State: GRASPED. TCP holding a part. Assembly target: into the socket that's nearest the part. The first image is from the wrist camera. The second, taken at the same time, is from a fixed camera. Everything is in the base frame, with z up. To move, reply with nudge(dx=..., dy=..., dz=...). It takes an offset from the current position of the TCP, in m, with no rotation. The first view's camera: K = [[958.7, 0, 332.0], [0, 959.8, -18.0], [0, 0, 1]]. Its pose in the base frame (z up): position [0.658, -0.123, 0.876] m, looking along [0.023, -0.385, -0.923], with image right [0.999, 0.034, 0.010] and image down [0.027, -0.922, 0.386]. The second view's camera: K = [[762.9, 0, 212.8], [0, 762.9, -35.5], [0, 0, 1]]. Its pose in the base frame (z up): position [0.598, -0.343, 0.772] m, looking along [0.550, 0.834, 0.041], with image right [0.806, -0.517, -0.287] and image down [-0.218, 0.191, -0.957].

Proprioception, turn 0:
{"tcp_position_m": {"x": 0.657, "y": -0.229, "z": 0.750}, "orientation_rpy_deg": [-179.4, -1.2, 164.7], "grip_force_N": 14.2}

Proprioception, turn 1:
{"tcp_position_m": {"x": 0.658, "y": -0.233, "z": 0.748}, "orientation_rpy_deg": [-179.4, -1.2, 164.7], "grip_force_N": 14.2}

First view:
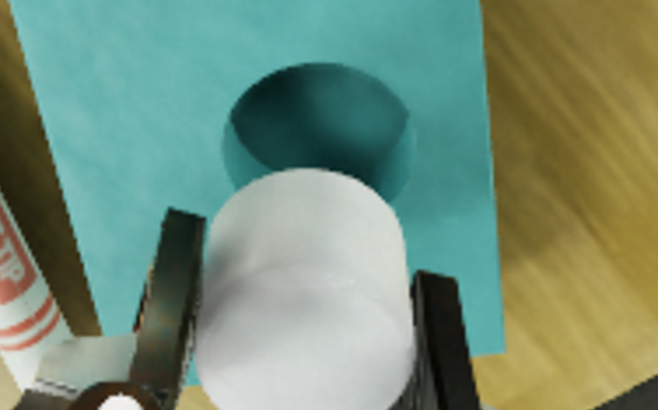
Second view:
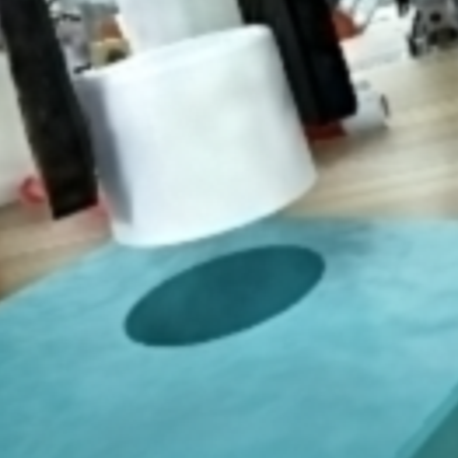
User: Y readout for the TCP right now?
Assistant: -0.233 m
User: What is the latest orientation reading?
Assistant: [-179.4, -1.2, 164.7]
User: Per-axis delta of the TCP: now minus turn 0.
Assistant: {"x": 0.001, "y": -0.004, "z": -0.002}
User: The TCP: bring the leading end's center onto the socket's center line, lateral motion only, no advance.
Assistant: nudge(dx=0.002, dy=0.010, dz=0.000)
